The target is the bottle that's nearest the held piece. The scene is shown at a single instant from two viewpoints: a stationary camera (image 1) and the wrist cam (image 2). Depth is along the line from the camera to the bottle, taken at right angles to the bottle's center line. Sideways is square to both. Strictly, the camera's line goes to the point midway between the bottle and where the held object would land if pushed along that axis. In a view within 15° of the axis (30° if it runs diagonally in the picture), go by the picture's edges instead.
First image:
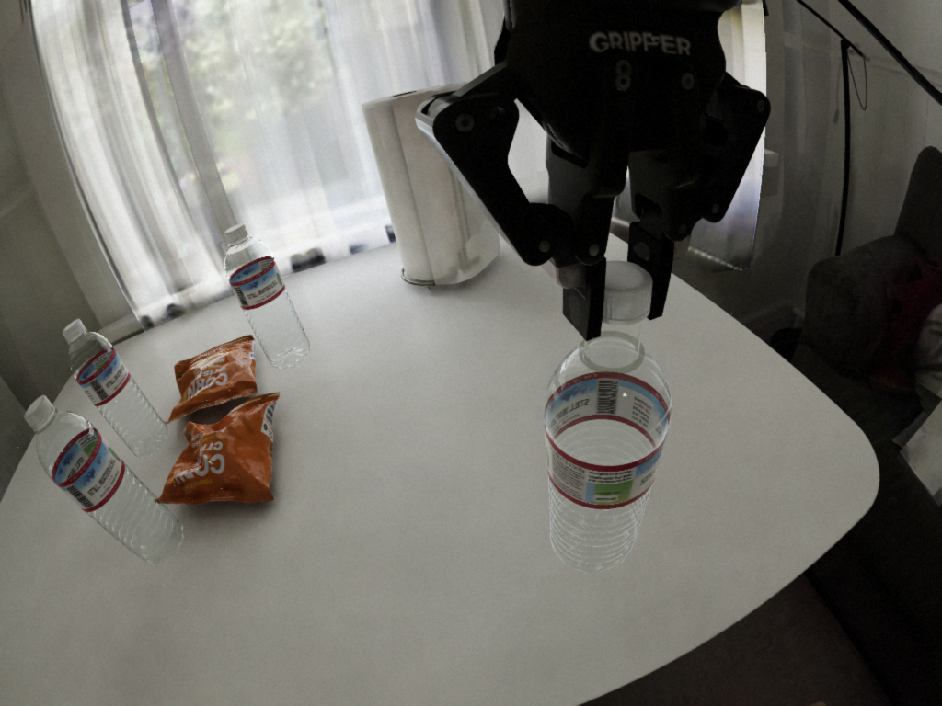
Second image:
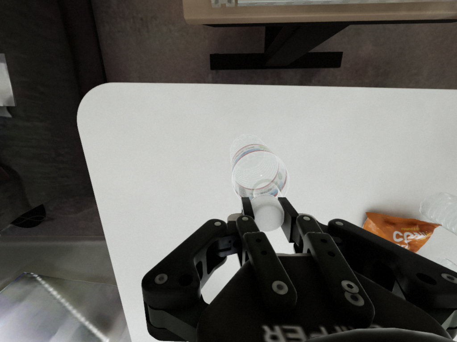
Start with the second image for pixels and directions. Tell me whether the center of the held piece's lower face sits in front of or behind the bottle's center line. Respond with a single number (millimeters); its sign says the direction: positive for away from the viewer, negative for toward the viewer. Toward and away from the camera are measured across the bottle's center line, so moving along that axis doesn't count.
3
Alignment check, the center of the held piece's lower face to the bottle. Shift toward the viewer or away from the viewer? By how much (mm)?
3 mm toward
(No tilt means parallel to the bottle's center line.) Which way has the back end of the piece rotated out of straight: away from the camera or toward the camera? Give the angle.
Toward the camera, 3°
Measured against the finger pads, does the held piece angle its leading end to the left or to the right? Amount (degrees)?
0°
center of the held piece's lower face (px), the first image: (617, 305)
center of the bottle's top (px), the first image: (611, 349)
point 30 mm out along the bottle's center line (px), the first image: (614, 290)
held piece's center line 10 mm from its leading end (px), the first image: (618, 285)
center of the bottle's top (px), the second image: (266, 193)
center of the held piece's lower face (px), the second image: (264, 208)
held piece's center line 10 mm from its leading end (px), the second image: (266, 214)
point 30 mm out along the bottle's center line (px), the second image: (273, 210)
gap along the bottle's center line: 19 mm
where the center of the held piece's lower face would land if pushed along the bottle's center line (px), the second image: (260, 198)
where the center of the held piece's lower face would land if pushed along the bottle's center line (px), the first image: (615, 340)
